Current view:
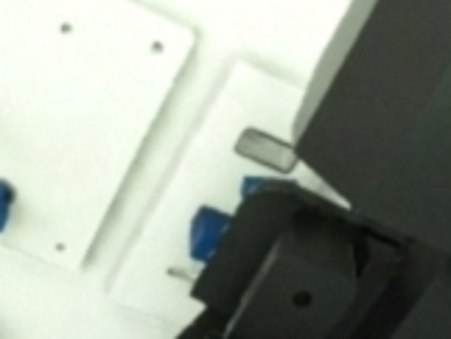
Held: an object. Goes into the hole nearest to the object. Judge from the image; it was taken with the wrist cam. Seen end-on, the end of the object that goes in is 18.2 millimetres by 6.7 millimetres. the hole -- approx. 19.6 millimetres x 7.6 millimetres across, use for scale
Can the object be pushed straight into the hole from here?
Not yet. Swing the object's tail end 8° to the left and 2° toward the viewer, pivoting on its leading end. Turn it 16° clockwise, as seen from its tail end. Shift the object 2.5 mm to the right and 1.7 mm toward the viewer. Then push it straight in.

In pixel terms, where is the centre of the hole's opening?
(268,151)

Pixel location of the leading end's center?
(268,186)

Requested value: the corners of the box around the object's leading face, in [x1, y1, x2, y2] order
[239, 175, 296, 196]

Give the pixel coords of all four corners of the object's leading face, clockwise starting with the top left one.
(243,175), (296,178), (291,196), (239,193)

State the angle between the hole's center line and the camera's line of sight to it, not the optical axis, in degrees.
30

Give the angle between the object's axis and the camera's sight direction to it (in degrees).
36

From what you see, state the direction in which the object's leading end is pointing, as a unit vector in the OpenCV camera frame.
[-0.27, -0.38, 0.88]

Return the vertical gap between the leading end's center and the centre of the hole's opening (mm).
19.4

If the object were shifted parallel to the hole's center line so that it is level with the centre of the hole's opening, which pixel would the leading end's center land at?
(262,156)
